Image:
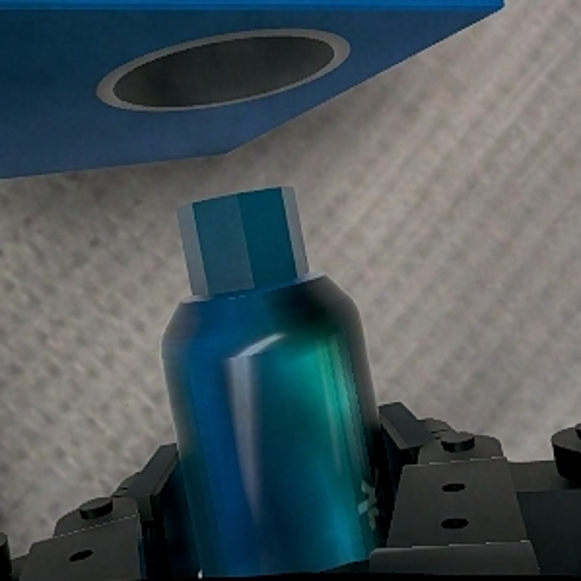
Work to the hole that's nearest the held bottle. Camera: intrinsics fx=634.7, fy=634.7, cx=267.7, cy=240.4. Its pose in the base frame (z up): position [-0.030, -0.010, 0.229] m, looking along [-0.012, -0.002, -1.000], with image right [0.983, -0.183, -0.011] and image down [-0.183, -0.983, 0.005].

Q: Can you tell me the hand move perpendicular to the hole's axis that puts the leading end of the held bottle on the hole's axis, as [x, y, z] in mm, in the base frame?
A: [2.4, 0.0, -0.3]
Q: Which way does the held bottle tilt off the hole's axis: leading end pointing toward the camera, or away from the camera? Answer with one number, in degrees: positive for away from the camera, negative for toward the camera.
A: -0.5
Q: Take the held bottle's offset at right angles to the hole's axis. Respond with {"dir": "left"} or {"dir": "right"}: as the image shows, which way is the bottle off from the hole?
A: {"dir": "left"}
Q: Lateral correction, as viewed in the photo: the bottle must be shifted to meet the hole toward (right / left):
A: Right
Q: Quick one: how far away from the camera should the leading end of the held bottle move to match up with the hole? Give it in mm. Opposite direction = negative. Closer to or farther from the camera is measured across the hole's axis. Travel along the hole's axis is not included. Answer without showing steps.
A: 0.2
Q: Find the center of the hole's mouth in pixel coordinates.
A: (225, 76)
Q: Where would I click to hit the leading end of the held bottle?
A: (235, 197)
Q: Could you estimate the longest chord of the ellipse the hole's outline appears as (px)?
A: 224
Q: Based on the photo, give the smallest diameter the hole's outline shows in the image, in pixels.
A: 60
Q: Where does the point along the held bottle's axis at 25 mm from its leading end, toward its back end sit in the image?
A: (258, 322)
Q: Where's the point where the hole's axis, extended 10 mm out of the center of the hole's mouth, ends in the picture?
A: (234, 126)
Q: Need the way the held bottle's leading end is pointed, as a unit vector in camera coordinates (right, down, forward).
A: [-0.18, -0.98, -0.01]
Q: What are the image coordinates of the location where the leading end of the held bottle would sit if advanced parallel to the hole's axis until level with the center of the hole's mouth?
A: (212, 78)
